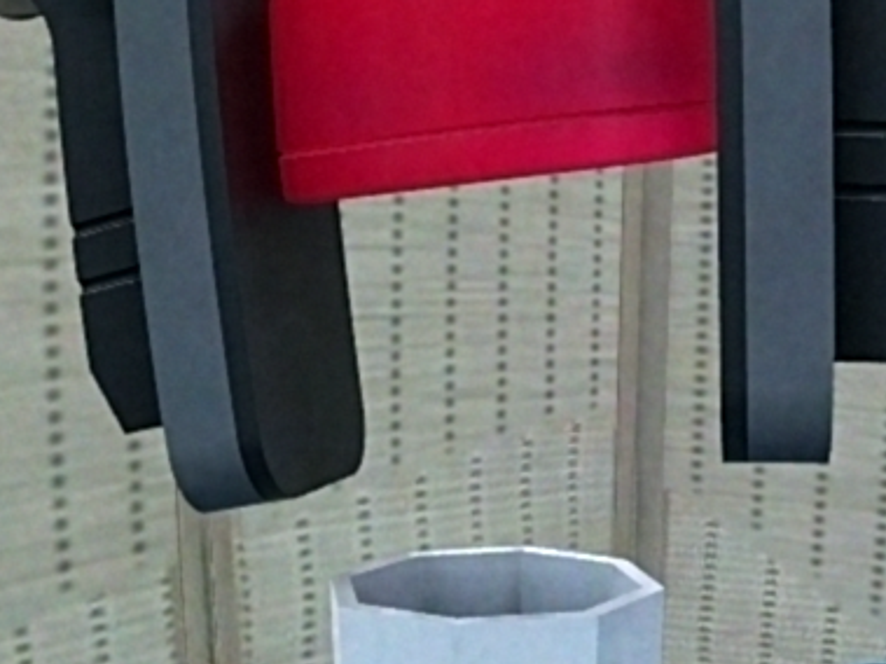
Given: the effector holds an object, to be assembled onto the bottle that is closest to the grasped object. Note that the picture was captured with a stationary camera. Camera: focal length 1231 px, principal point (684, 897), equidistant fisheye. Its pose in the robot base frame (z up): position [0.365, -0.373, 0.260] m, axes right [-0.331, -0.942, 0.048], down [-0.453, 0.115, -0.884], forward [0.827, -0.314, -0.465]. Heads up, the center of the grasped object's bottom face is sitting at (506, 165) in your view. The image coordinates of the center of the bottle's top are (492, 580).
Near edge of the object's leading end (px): (512, 179)
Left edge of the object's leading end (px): (287, 199)
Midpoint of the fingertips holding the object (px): (511, 369)
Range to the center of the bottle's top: 9.2 cm
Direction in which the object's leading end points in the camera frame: [0.06, 0.78, 0.62]

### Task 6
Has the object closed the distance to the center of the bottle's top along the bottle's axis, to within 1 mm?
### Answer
No
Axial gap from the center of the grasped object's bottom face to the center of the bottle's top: 30.5 mm
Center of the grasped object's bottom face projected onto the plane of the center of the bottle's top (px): (498, 580)

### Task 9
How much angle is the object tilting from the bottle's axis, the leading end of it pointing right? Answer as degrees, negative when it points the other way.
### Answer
8

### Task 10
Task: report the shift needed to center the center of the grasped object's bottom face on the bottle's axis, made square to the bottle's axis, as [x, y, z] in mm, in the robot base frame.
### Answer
[0.3, 0.4, 0.0]

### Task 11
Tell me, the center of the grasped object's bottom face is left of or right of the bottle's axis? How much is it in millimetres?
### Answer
Right, 0.4 mm

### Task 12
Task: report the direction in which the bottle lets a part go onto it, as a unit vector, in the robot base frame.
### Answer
[0.00, 0.00, -1.00]

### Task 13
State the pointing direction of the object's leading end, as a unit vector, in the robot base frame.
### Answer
[0.13, -0.16, -0.98]

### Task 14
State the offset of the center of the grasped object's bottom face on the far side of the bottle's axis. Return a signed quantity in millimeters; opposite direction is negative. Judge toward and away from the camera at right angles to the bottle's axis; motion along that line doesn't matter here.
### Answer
-0.2

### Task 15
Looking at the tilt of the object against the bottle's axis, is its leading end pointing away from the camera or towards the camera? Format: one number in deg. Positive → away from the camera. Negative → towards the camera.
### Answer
9

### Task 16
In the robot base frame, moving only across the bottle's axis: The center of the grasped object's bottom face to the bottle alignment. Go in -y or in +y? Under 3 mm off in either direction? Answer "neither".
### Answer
neither
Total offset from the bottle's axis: 0.5 mm
